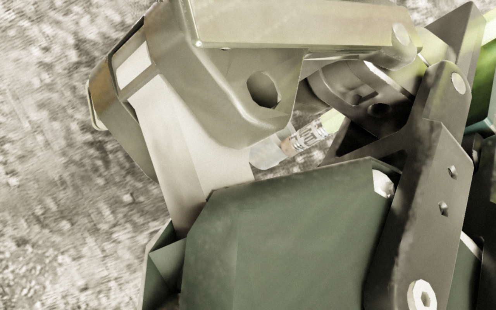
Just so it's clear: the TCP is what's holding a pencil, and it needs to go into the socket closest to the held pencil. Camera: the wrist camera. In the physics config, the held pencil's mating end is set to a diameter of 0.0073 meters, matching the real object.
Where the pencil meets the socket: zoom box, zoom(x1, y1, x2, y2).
zoom(260, 110, 360, 210)
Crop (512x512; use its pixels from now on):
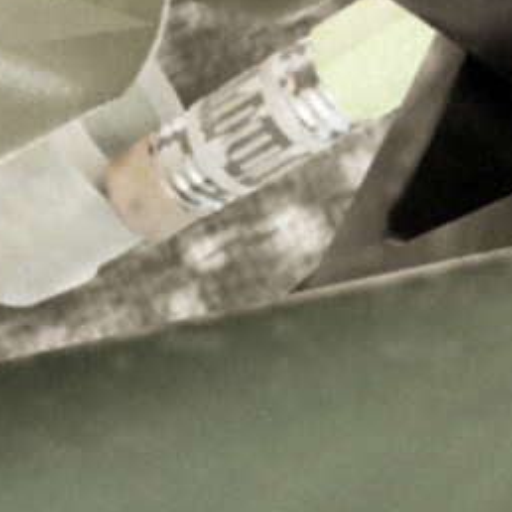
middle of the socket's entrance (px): (118, 115)
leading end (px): (134, 201)
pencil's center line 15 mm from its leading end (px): (295, 104)
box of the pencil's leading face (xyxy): [101, 158, 166, 244]
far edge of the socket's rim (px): (148, 97)
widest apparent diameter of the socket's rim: 133 px
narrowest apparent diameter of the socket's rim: 71 px
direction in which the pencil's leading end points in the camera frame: [-0.69, 0.43, 0.58]
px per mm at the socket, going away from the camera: 7.3
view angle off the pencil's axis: 58°
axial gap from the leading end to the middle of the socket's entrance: 0 mm
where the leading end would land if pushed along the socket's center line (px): (129, 204)

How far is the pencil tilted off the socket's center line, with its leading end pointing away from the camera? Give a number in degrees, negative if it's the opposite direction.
-1

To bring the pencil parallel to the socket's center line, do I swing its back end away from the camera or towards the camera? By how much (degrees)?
1° towards

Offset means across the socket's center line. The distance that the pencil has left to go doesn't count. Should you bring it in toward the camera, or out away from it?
Out away from it

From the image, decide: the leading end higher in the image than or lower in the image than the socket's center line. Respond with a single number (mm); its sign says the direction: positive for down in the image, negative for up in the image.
6
